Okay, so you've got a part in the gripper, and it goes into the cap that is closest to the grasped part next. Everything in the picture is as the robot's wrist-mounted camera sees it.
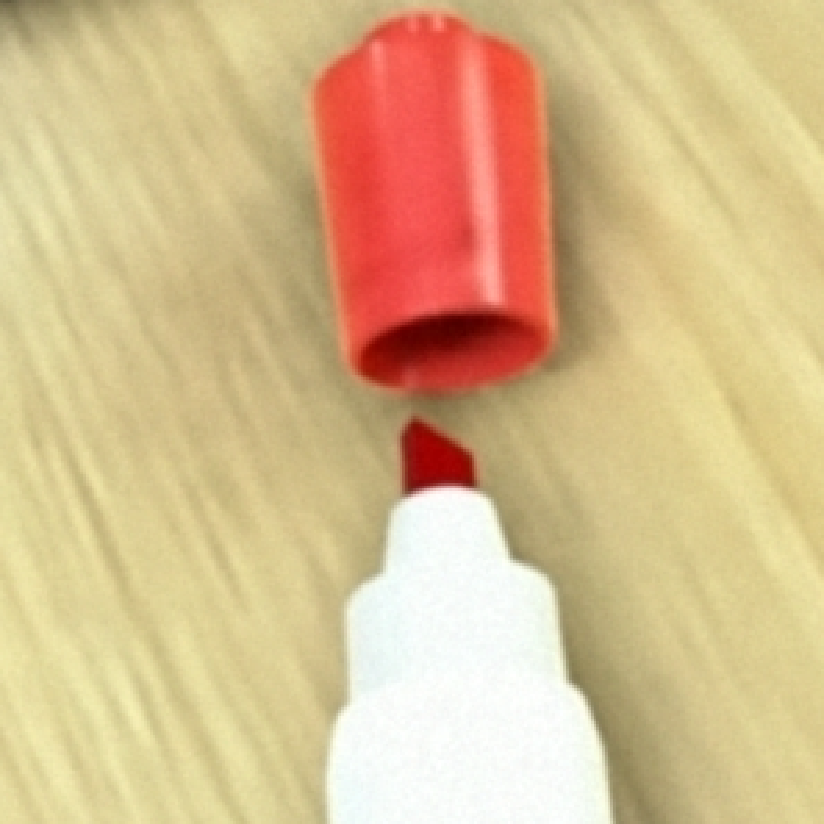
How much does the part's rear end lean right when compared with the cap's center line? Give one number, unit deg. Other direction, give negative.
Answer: -1
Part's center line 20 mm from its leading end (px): (447,707)
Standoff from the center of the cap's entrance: 8.8 mm
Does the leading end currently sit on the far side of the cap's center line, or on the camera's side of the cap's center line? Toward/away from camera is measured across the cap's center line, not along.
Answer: Camera's side
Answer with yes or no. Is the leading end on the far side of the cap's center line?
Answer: No
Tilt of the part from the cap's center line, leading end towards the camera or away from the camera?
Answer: Away
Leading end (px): (423,427)
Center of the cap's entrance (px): (450,352)
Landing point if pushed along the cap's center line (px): (412,310)
